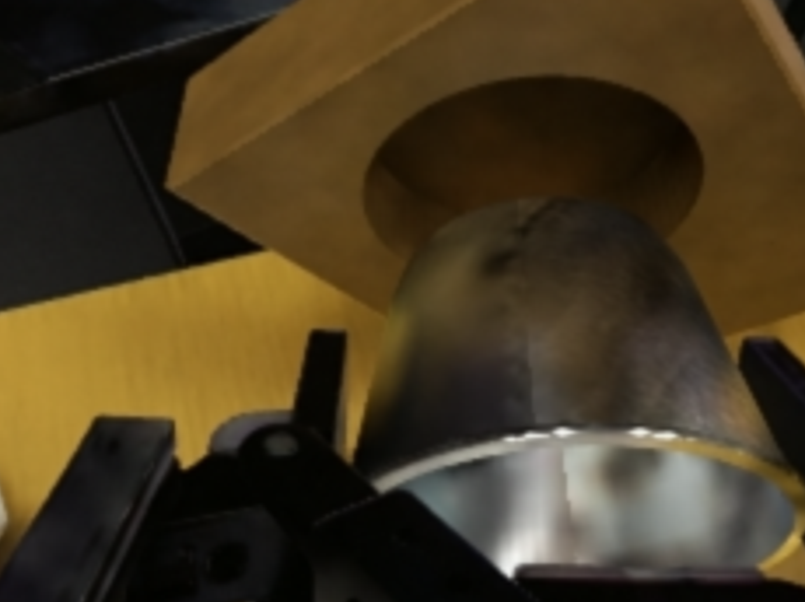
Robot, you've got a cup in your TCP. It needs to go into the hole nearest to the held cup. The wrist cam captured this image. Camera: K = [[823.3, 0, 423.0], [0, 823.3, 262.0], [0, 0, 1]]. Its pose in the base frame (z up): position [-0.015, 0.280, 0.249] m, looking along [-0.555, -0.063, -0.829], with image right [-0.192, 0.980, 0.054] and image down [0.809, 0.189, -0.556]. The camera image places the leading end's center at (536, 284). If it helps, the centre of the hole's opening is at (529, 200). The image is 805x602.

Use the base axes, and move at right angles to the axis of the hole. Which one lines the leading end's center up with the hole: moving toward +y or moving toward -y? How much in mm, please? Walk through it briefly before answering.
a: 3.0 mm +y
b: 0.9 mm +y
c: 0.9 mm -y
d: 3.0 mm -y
Move to the right ≈ 0.4 mm, along [-0.19, 0.96, 0.22]
Move away from the viewer ≈ -16.1 mm, along [-0.04, 0.21, -0.98]
y: 0.4 × 0.96 + -16.1 × 0.21 = -3.0 mm
Answer: d
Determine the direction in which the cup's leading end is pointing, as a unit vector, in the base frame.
[-0.98, -0.18, -0.09]
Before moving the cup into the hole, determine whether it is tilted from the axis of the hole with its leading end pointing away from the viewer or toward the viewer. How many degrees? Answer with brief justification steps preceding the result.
If it were straight, the cup would be seen about 58° from end-on
It's seen about 53° from end-on
Its tail end leans 58 - 53 = 5° toward the viewer, so its leading end points away from the viewer
Answer: 5° away
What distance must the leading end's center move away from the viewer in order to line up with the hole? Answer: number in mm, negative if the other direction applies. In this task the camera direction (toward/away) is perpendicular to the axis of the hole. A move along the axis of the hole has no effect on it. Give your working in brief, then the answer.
Leading end at (536, 284), hole at (529, 200)
Gap along the axis ≈ 10.1 mm
Pushed straight in, it lands at (532, 245)
Its miss has a component of 45.0 px away from the viewer
Scale that way ≈ 2.8 px/mm
Offset = 45.0 / 2.8 = 16.1 mm
Answer: -16.1
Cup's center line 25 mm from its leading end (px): (546, 386)
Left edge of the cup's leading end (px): (404, 296)
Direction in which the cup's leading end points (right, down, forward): [0.00, -0.78, 0.63]
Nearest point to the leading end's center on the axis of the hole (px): (533, 240)
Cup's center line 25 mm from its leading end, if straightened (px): (546, 392)
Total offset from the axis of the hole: 16.1 mm
